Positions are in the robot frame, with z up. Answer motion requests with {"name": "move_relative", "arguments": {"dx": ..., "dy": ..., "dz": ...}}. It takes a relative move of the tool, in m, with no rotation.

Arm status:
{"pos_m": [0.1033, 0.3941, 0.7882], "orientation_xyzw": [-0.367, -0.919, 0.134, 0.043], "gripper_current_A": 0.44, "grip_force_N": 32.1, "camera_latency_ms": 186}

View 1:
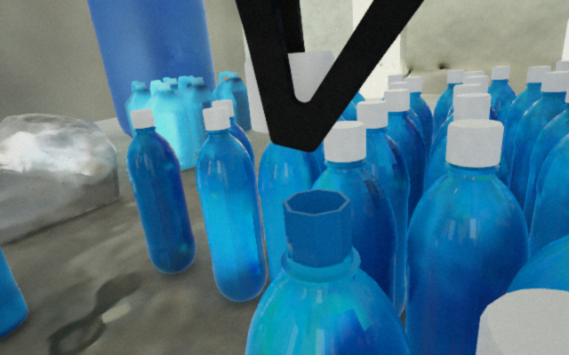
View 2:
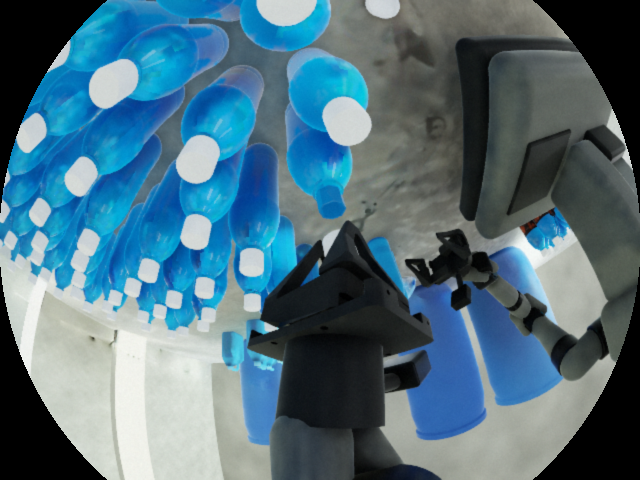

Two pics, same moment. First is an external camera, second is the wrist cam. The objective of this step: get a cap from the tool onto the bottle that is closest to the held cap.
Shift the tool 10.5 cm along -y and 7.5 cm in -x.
{"name": "move_relative", "arguments": {"dx": -0.0750, "dy": -0.1050, "dz": 0.0000}}
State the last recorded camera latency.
186 ms
